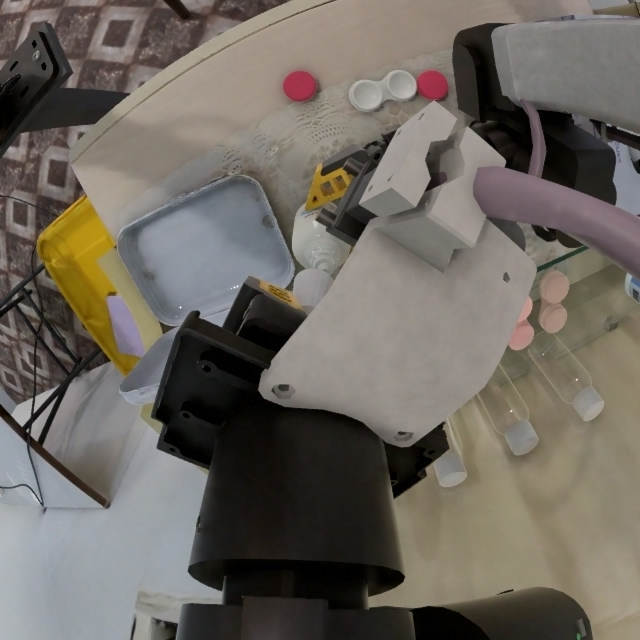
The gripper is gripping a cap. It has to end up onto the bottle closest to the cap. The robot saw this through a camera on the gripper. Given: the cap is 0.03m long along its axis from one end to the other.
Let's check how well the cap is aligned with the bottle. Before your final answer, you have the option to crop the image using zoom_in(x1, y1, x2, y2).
zoom_in(260, 230, 360, 330)
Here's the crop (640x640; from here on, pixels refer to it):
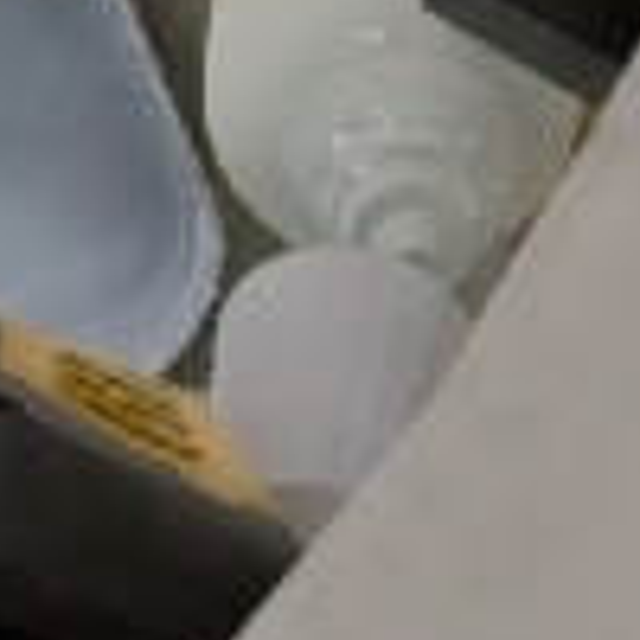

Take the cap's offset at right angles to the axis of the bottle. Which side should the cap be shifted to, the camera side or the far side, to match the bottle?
The camera side, 5.2 mm.

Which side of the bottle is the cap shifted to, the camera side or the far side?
The far side, 5.2 mm.

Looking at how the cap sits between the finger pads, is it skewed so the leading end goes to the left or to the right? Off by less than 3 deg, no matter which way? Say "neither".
neither

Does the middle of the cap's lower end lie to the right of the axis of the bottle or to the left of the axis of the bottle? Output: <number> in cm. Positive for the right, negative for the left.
-0.68

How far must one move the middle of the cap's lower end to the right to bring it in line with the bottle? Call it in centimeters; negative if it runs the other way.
0.68

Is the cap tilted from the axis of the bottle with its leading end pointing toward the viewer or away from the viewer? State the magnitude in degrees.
Toward, 12 deg

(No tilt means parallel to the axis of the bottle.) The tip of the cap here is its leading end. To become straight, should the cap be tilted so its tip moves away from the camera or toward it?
It should be tilted so its tip moves away from the camera.

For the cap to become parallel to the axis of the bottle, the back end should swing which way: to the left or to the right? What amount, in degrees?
Right, 9 deg

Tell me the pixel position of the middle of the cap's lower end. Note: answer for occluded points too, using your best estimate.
(347, 350)

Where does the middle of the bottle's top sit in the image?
(414, 272)

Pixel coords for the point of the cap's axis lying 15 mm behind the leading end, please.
(327, 453)

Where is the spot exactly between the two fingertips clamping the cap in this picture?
(294, 513)

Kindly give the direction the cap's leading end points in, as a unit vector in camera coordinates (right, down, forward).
[0.11, -0.69, 0.72]

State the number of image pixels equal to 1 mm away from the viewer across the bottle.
9.6

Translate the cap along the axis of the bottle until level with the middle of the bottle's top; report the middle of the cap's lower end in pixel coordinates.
(346, 326)

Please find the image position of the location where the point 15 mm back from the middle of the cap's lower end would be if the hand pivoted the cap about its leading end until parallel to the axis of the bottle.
(349, 424)

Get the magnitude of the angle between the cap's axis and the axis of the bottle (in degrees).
14 deg
